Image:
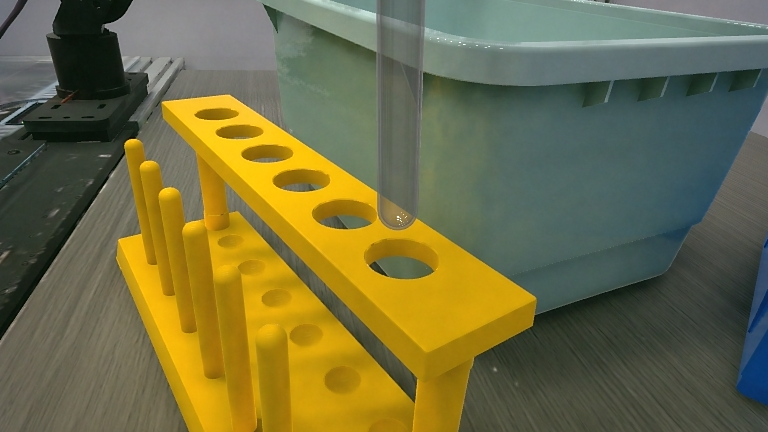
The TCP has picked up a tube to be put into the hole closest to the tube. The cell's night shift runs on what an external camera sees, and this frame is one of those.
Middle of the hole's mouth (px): (402, 257)
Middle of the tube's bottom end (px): (397, 228)
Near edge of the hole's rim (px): (400, 278)
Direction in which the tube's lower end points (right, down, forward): [0.00, 0.93, 0.37]
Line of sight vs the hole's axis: 58°
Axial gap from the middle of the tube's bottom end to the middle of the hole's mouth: 0.90 cm
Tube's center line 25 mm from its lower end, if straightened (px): (403, 145)
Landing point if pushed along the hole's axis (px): (395, 255)
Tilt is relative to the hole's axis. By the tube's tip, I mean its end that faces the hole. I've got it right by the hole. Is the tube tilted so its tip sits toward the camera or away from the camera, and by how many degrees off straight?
Tip toward the camera, 6°
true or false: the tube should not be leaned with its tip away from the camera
false
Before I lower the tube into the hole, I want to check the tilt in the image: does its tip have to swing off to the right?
No
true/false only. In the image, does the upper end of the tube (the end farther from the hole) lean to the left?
true
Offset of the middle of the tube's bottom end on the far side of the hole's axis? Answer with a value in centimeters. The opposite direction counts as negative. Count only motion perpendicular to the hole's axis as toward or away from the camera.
+0.06
